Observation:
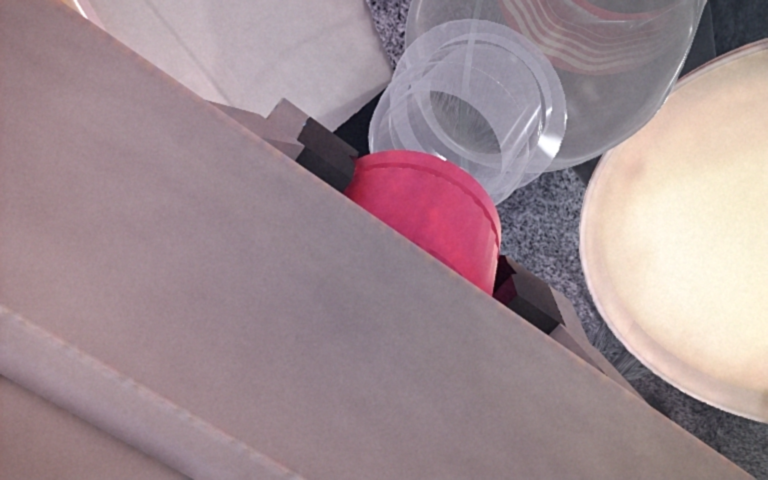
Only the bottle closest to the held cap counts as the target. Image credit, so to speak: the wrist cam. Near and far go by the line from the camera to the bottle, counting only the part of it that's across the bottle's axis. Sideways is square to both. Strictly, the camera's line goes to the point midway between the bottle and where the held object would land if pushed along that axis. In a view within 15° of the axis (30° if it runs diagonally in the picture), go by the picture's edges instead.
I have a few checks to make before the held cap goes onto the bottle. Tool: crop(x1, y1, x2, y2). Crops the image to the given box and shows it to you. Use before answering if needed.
crop(290, 30, 690, 430)
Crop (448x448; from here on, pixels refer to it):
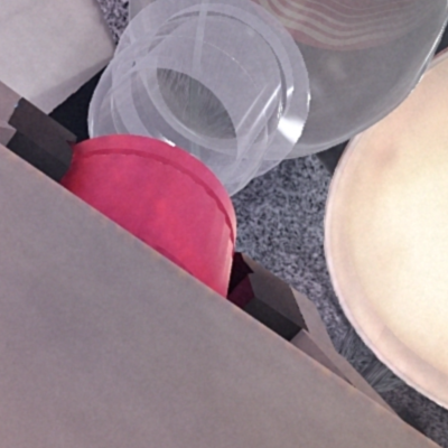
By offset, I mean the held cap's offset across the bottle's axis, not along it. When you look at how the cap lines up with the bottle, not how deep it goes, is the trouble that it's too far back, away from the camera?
Yes
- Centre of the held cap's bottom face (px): (132, 223)
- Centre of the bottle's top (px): (165, 139)
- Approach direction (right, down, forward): [0.43, -0.52, 0.74]
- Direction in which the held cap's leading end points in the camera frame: [0.20, -0.60, 0.77]
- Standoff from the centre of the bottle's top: 4.4 mm
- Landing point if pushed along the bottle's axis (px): (144, 209)
